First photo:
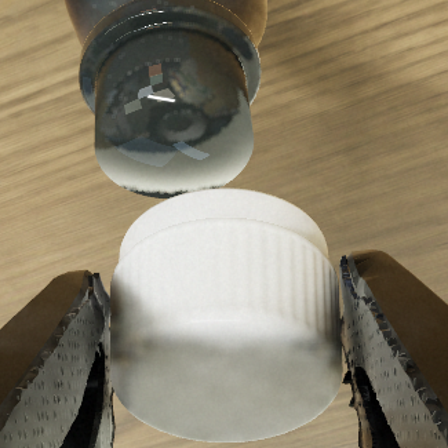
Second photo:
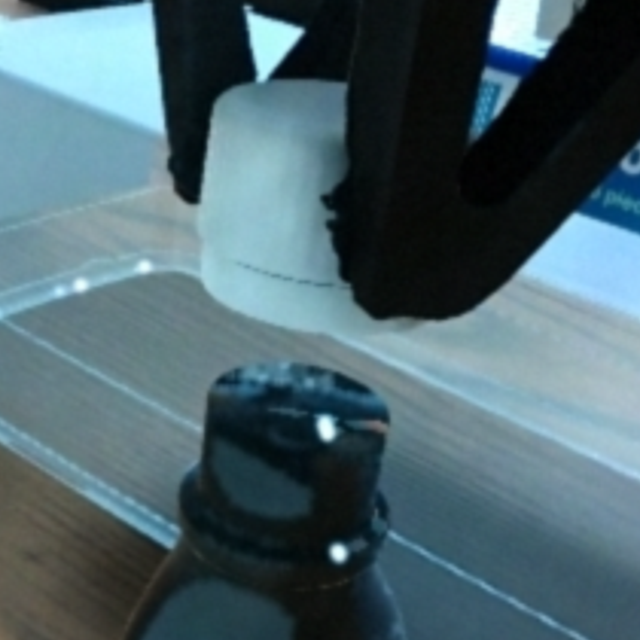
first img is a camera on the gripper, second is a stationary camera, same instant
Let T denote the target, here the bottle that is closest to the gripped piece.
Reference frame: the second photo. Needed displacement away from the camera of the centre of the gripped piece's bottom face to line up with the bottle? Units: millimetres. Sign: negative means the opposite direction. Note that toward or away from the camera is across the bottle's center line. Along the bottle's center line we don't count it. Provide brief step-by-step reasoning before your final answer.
The second photo: leading end at (322, 288), bottle at (298, 405)
The first photo: leading end at (223, 257), bottle at (174, 146)
Let g be the gap along the axis, d the offset away from the second photo's camera, and s the offset to the right in the second photo
s ≈ 0.9 mm
In the second photo it looks 14.0 mm out along the axis: 0.87 g + 0.49 d = 14.0
In the first photo it looks 5.9 mm across the axis (right is positive): -0.85 d + 0.52 s = 5.9
Solving: g = 19.7 mm, d = -6.4 mm
Answer: 6.4
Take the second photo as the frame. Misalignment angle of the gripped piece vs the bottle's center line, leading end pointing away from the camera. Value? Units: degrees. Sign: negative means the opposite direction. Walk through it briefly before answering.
Leading end at (322, 288)
10 mm back along its center line: (333, 206)
If it were straight, that would be at (334, 208)
The difference has a component of 2.0 px away from the camera
At about 3.07 px/mm, that's 2.0 / 3.07 = 0.7 mm
Its rear end leans asin(0.7 / 10) = 4° that way, so its leading end points toward the camera
Answer: -4
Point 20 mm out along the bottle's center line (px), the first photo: (180, 250)
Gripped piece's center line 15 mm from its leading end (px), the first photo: (225, 347)
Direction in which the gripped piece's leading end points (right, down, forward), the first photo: [0.01, -0.72, 0.69]
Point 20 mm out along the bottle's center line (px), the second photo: (318, 263)
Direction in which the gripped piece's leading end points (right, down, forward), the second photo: [-0.10, 0.89, 0.45]
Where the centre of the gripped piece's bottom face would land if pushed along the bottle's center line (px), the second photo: (302, 431)
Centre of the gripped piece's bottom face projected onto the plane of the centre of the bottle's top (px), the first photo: (213, 155)
